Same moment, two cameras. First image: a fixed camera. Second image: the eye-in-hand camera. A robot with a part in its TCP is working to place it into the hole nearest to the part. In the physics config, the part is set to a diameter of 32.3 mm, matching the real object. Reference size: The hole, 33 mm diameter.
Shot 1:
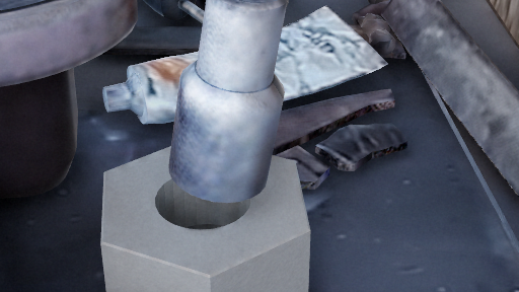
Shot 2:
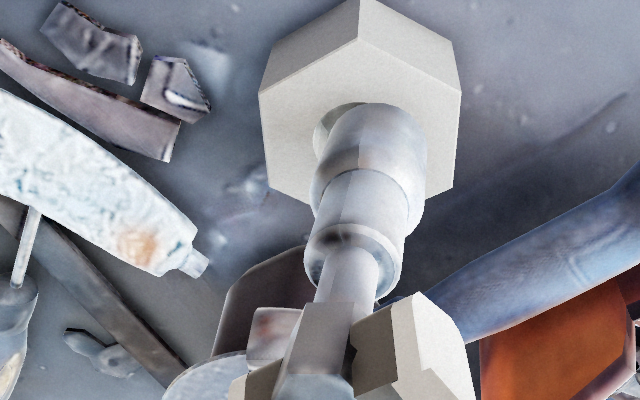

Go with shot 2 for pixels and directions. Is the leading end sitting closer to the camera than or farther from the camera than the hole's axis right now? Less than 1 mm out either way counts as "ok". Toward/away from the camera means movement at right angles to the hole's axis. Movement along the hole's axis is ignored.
closer

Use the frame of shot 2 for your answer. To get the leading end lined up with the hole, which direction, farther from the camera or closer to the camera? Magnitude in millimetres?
farther, 9 mm

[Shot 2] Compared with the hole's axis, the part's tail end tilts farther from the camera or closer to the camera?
closer

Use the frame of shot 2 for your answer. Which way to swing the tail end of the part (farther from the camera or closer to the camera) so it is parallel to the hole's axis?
farther

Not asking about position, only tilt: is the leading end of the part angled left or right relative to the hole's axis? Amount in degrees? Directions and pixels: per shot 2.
right, 5°

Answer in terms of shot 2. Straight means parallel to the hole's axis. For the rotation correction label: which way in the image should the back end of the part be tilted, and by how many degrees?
Right, 5°

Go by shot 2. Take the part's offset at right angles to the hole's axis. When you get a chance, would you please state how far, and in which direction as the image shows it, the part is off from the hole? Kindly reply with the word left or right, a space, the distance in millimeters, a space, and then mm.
right 6 mm

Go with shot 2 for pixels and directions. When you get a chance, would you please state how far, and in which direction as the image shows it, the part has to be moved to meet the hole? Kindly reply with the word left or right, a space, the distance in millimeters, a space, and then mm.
left 6 mm
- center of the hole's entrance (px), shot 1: (203, 199)
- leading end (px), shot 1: (217, 174)
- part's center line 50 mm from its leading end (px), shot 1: (240, 38)
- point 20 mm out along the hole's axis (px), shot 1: (201, 151)
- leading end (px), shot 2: (377, 148)
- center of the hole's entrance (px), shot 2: (358, 143)
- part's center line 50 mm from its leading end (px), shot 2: (359, 230)
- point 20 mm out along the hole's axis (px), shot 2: (357, 175)
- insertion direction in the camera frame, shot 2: [0.08, -0.61, 0.79]
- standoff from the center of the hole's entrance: 18 mm
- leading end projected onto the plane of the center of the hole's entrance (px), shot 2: (377, 120)
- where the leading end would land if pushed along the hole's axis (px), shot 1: (219, 216)

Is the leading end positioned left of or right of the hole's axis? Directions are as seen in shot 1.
right

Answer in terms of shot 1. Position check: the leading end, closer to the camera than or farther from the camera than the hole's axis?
closer

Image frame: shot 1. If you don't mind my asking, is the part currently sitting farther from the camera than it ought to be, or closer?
closer
